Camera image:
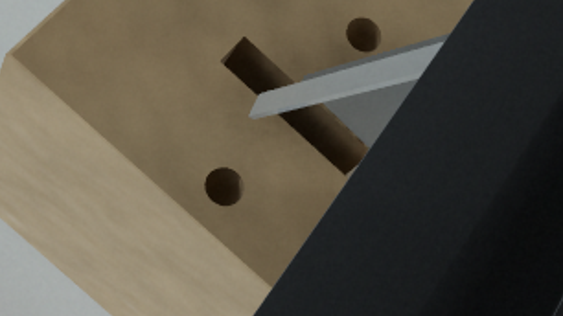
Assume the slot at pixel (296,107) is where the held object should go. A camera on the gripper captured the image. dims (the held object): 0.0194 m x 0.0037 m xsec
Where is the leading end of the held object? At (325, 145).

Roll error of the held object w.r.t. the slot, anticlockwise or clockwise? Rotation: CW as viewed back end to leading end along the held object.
Anticlockwise
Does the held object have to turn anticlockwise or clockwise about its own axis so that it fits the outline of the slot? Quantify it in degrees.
Clockwise, 16.8°
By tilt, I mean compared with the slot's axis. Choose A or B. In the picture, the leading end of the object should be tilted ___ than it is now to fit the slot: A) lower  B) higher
A
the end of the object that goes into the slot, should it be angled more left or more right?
right
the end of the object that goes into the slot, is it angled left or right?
left
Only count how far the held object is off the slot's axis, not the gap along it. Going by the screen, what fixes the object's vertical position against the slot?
Bring it higher
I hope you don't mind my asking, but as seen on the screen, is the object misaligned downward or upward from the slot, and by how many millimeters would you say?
Downward, 6.0 mm
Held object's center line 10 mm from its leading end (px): (369, 137)
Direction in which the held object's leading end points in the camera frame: [-0.54, 0.08, 0.84]
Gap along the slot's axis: 5.3 mm
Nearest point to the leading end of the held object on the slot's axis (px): (310, 93)
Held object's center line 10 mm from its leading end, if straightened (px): (355, 118)
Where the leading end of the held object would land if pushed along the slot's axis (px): (311, 158)
